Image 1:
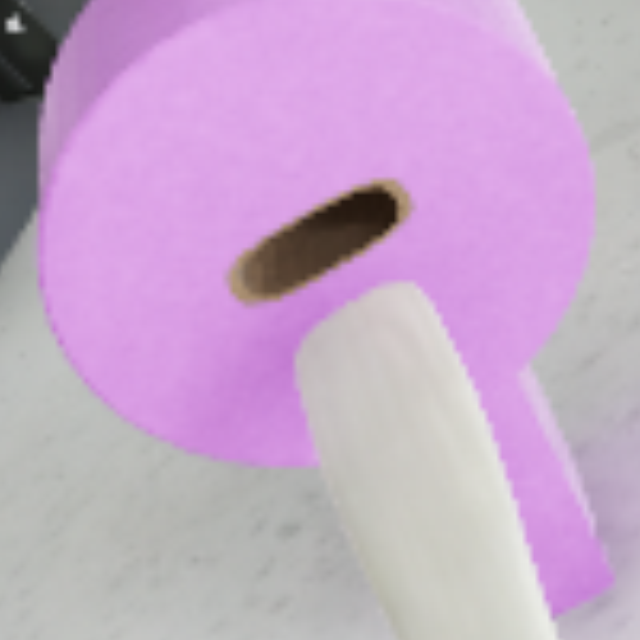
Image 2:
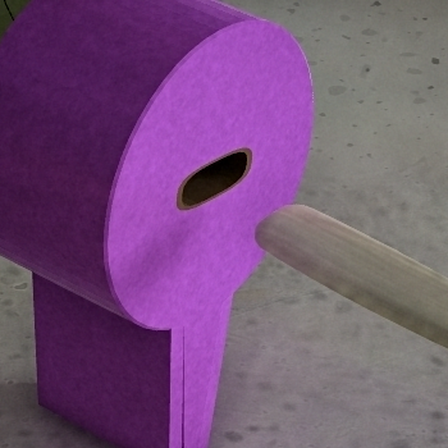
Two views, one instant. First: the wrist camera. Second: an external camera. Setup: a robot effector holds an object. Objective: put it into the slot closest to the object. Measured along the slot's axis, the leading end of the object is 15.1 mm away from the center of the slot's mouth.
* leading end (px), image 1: [354, 313]
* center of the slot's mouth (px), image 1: [318, 242]
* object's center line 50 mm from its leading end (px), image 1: [438, 545]
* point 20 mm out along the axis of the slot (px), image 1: [334, 310]
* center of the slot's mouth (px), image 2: [214, 178]
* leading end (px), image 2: [269, 219]
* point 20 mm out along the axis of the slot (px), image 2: [286, 211]
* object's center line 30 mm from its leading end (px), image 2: [381, 279]
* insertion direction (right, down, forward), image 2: [-0.77, -0.38, 0.52]
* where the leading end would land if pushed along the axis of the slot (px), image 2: [216, 194]
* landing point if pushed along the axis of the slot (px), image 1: [341, 261]
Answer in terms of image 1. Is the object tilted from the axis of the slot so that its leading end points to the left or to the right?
left
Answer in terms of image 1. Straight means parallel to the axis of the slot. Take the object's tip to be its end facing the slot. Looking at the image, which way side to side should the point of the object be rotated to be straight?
Right
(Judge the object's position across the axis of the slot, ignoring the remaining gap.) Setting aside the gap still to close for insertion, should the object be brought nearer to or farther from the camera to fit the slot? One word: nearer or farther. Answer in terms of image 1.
nearer
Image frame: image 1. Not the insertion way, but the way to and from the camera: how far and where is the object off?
3.8 mm too far from the camera
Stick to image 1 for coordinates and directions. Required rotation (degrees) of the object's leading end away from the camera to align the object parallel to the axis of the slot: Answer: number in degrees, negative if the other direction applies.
4.6
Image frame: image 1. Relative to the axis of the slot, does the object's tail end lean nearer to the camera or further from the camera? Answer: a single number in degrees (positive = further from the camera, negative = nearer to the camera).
4.6
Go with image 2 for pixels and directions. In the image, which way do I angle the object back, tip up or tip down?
Tip down
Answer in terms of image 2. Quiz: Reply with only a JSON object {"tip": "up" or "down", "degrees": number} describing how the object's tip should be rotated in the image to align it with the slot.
{"tip": "down", "degrees": 3.5}
